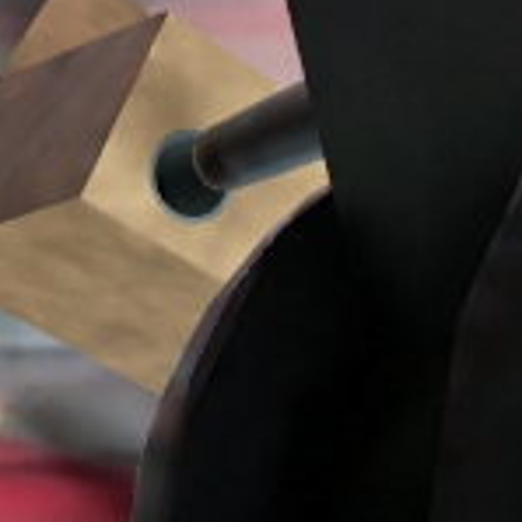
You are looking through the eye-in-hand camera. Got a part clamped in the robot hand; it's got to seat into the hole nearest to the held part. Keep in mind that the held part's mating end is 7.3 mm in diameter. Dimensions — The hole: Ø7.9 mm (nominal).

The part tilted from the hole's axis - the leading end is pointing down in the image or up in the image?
Down
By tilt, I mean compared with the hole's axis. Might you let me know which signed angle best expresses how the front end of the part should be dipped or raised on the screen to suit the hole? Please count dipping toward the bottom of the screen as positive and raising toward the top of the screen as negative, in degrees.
-3°
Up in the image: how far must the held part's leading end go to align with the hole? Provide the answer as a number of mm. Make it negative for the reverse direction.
-1
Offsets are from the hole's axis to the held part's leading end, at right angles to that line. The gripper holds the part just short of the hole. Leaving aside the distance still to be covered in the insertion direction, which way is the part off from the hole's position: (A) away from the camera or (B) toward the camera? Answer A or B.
B
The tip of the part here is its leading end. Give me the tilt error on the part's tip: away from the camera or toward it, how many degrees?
Toward the camera, 6°
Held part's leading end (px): (216, 161)
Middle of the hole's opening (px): (191, 175)
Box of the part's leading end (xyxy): [187, 128, 244, 195]
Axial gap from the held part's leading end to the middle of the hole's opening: 6 mm
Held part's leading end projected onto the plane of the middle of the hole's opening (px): (182, 173)
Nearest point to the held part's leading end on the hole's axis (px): (226, 164)
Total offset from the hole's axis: 1 mm
